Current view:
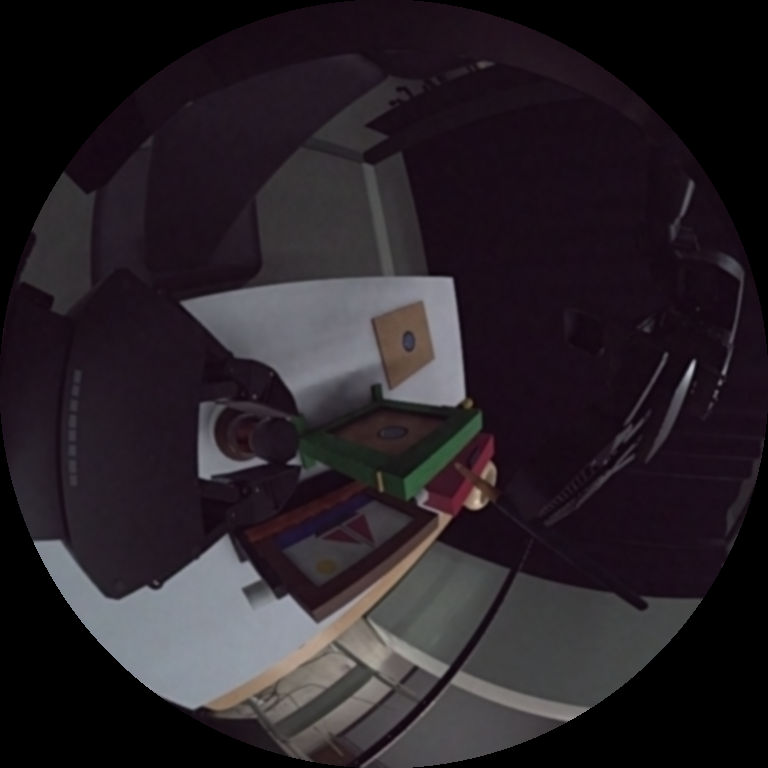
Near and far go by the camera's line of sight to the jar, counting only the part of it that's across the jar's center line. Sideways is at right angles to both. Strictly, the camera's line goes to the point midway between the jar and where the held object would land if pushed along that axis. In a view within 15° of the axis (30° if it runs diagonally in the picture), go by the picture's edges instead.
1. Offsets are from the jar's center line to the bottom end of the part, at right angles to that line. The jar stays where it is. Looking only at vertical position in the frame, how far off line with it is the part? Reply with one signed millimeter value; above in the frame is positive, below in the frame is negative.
+1.5 mm

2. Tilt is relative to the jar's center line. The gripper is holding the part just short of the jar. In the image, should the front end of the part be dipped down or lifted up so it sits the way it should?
up

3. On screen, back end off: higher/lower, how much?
Higher, 20°

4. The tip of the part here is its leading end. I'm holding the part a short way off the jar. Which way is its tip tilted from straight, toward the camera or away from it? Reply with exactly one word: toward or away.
toward

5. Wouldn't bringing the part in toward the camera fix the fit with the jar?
Yes

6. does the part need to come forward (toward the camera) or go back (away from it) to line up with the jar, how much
forward, 1.8 mm
